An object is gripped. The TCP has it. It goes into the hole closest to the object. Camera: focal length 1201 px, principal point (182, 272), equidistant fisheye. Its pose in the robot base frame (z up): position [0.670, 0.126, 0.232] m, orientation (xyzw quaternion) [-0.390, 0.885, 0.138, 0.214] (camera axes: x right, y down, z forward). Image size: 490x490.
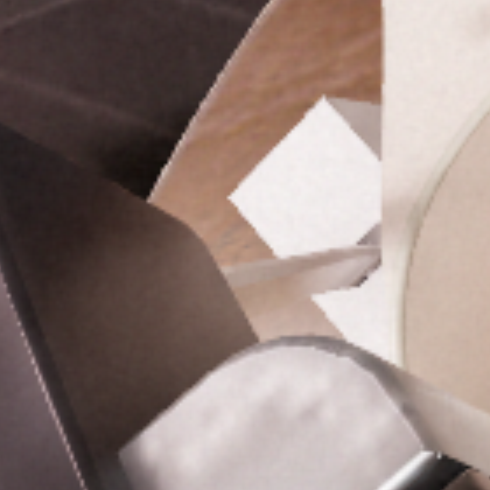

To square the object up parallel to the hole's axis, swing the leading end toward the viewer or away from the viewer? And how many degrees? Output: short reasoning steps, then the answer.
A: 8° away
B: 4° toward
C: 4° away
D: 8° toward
Leading end at (362, 267)
50 mm back along its center line: (275, 291)
If it were straight, that would be at (228, 295)
The difference has a component of 45.8 px toward the viewer
At about 6.91 px/mm, that's 45.8 / 6.91 = 6.6 mm
Its tail end leans asin(6.6 / 50) = 8° that way, so its leading end points away from the viewer
=> D
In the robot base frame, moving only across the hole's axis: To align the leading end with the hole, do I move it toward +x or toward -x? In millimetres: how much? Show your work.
Move toward the bottom of the picture ≈ -1.8 mm, along [-0.86, 0.52, 0.00]
Move away from the viewer ≈ -0.1 mm, along [0.52, 0.86, 0.00]
x: -1.8 × -0.86 + -0.1 × 0.52 = 1.5 mm
=> +x, 1.5 mm
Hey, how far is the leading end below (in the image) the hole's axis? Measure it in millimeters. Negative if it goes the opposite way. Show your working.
Leading end at (362, 267), hole at (367, 255)
Gap along the axis ≈ 3.1 mm
Pushed straight in, it lands at (368, 266)
Its miss has a component of 10.7 px toward the bottom of the picture
Scale that way ≈ 5.86 px/mm
Offset = 10.7 / 5.86 = 1.8 mm
=> 1.8
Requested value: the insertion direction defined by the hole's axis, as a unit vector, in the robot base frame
[0.00, 0.00, -1.00]
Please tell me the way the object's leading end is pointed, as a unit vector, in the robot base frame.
[0.08, 0.11, -0.99]
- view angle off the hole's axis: 21°
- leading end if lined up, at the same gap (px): (361, 256)
